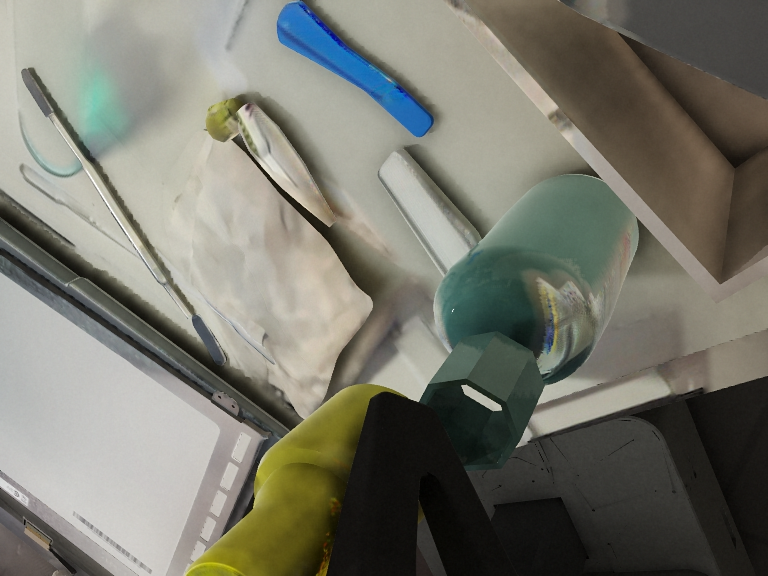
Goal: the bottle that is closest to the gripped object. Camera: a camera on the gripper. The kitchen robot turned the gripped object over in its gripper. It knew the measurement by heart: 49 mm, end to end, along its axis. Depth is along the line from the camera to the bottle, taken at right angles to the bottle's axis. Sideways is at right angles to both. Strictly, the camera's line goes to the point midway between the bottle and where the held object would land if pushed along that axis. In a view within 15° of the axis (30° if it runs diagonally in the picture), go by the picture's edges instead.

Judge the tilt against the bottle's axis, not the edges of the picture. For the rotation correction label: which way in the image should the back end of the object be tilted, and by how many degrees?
Right, 5.7°
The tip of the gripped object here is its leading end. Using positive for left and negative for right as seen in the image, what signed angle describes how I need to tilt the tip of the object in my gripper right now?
5.7°
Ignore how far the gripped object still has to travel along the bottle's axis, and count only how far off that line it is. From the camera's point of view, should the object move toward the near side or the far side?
Toward the near side.
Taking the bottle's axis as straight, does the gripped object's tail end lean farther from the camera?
no
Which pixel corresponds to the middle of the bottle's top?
[465, 426]
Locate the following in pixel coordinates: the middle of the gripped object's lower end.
[385, 446]
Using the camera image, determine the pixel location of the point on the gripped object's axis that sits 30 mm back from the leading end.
[300, 533]
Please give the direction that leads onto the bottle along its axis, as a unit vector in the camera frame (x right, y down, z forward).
[0.42, -0.39, 0.82]
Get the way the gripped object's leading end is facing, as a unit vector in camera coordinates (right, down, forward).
[0.48, -0.29, 0.83]
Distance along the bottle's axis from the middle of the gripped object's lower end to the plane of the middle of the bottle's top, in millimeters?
13 mm
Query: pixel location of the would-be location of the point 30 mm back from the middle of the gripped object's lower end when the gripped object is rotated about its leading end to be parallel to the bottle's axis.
[310, 550]
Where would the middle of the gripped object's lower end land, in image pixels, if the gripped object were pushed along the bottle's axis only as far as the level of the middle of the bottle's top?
[410, 412]
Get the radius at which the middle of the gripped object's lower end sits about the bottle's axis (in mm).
13 mm
